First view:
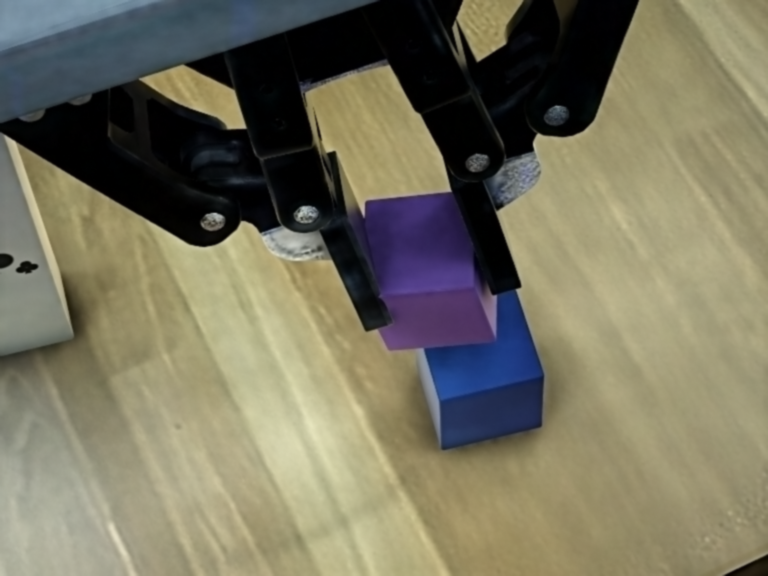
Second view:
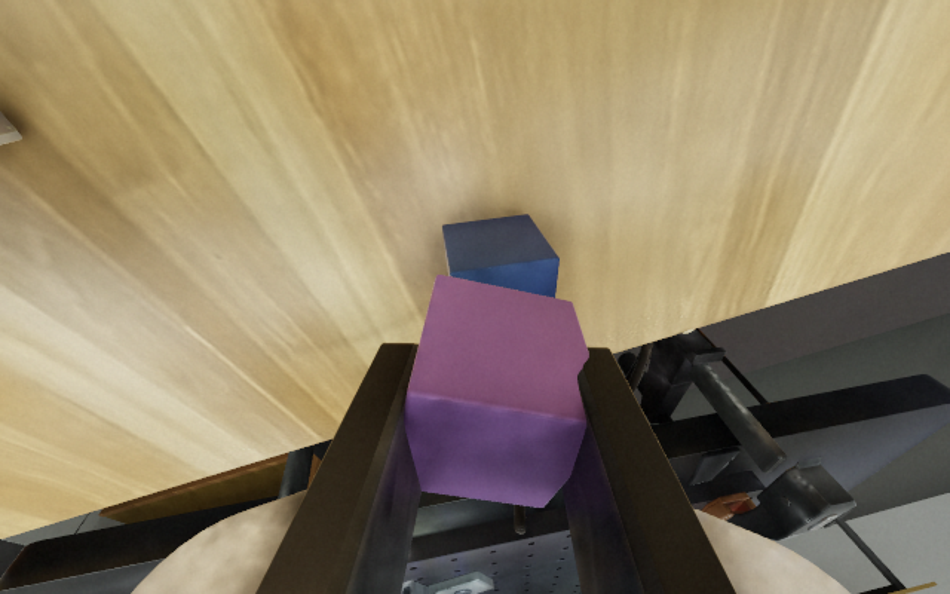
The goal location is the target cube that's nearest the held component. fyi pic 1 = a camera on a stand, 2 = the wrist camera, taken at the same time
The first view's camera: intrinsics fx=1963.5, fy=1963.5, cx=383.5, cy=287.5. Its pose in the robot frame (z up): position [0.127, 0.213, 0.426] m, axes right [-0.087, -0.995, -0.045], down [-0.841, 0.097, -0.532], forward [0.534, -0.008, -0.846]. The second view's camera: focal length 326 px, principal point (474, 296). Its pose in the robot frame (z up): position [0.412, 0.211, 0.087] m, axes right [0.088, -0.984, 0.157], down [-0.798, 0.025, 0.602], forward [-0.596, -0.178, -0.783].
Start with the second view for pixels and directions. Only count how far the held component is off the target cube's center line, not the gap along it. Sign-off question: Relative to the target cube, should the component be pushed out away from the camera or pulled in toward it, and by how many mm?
Out away from the camera, 7 mm
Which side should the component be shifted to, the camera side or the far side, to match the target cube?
The far side, 7 mm.
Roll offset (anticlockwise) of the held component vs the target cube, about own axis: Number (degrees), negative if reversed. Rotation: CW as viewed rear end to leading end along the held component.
-16.0
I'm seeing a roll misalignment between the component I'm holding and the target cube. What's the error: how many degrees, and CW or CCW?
16.0° CW
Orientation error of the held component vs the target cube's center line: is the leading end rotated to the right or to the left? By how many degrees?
right, 10.8°
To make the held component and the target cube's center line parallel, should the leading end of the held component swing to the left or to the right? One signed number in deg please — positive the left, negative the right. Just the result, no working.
10.8
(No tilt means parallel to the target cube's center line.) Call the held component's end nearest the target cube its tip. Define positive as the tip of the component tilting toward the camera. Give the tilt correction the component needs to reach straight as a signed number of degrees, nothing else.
3.7
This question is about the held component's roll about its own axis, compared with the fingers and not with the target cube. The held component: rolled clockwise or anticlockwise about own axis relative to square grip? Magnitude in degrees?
clockwise, 13.2°
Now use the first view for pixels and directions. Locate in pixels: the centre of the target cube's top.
(478, 343)
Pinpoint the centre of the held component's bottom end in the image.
(443, 299)
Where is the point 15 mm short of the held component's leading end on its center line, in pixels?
(428, 266)
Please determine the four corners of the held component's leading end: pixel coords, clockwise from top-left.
(391, 257), (497, 246), (496, 343), (387, 352)
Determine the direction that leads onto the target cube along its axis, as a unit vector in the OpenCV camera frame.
[0.04, 0.53, 0.85]
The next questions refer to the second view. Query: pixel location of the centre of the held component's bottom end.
(489, 336)
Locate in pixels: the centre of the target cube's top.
(506, 308)
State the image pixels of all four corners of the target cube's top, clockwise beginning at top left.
(449, 272), (561, 257), (552, 337), (459, 352)
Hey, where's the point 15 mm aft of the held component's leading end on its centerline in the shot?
(488, 399)
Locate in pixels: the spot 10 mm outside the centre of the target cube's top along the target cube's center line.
(516, 336)
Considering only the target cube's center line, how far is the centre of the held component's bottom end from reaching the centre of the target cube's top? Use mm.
14 mm
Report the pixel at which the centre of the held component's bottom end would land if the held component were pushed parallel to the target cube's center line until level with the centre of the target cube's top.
(478, 295)
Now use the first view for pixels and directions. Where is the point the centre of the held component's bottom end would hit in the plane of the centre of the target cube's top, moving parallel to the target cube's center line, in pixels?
(444, 330)
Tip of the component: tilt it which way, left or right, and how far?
11.3° to the left
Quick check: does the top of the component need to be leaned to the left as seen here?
No.
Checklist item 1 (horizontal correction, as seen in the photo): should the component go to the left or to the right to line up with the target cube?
Right
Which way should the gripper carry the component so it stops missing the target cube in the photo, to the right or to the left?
It should carry it to the right.
